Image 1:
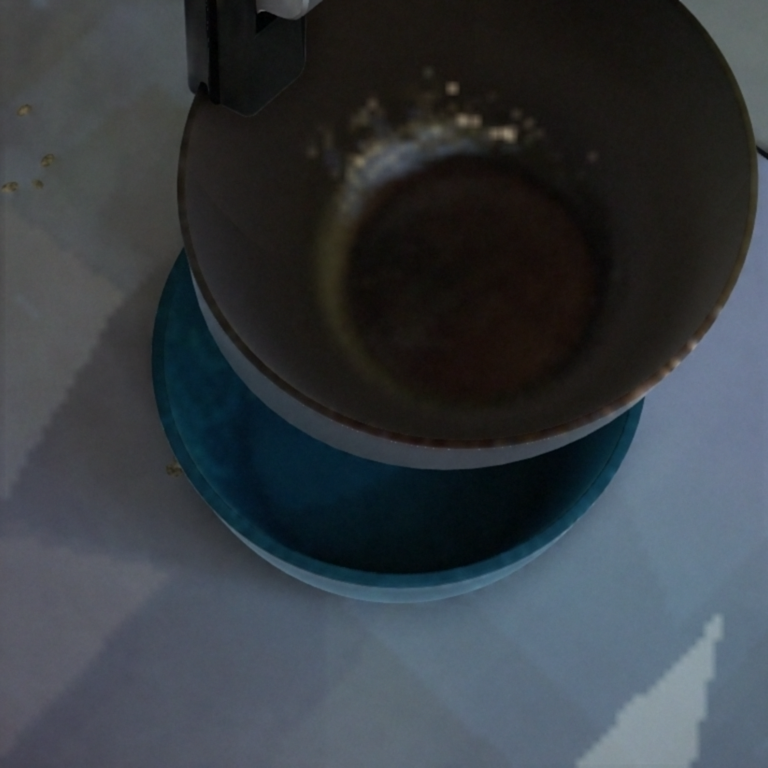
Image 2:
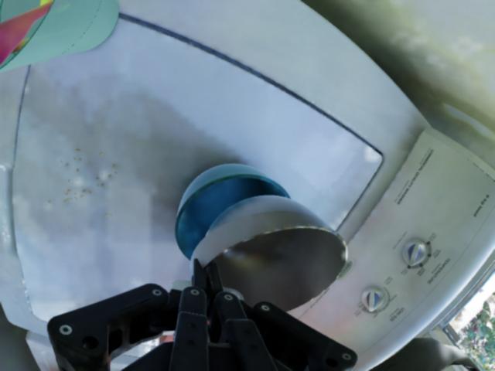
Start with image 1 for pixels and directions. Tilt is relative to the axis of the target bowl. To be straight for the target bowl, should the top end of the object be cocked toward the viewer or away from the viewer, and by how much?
Away from the viewer, 4.2°
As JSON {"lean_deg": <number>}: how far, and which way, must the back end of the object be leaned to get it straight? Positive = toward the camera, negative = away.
{"lean_deg": -4.2}
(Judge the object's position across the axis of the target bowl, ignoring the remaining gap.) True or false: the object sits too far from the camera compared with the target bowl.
True
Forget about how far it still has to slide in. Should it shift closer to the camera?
Yes
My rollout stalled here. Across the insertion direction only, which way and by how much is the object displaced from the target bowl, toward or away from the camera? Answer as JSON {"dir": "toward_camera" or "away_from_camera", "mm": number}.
{"dir": "away_from_camera", "mm": 10.5}
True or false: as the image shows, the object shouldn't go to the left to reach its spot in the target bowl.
False
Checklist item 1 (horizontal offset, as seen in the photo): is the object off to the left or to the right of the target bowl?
Right
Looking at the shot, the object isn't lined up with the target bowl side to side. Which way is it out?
Right
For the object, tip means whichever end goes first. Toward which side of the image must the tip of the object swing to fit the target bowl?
Left
